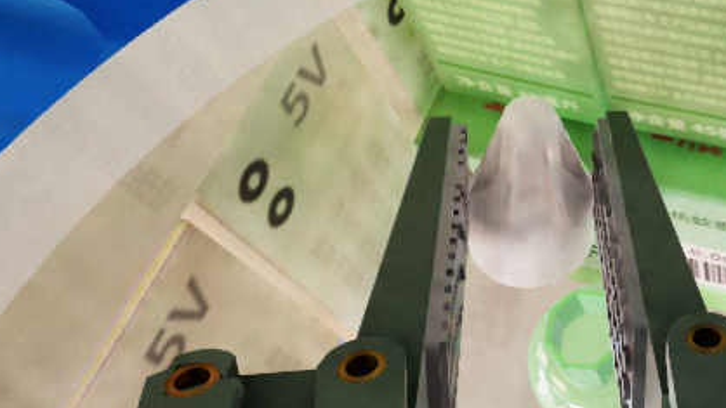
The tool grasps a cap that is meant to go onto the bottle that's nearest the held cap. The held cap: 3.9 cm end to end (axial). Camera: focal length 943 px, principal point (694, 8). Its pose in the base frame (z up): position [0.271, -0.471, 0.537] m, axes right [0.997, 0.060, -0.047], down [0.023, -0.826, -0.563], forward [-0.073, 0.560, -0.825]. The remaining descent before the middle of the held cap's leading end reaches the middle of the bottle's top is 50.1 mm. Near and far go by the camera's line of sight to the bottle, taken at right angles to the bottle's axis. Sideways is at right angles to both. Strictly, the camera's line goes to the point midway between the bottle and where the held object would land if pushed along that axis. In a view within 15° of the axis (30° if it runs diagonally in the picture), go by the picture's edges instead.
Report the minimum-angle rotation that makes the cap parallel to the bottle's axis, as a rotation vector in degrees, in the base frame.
[16, -7, 0]
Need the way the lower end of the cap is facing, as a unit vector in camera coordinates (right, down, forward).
[-0.10, 0.76, 0.64]
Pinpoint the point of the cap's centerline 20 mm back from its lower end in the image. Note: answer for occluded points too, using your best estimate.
(530, 175)
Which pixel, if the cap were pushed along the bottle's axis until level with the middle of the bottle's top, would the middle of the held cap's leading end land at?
(567, 304)
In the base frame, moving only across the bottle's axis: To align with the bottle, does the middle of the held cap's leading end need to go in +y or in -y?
-y
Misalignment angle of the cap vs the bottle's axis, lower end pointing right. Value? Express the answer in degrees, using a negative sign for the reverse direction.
-15
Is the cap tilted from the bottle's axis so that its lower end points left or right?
left
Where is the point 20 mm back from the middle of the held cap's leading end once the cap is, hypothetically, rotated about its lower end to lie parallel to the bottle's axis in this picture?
(512, 198)
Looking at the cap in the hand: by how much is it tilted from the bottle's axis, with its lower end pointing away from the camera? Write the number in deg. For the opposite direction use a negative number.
-9
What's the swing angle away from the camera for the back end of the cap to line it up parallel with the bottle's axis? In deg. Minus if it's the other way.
-9
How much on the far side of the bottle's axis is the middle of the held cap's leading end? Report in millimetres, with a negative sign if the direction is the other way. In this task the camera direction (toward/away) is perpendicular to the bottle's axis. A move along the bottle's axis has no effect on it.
8.1
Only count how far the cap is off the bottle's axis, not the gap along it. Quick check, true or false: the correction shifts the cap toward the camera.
True
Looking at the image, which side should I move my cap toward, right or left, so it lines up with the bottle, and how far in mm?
Right, 1.2 mm
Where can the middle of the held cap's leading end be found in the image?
(531, 235)
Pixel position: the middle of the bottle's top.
(585, 329)
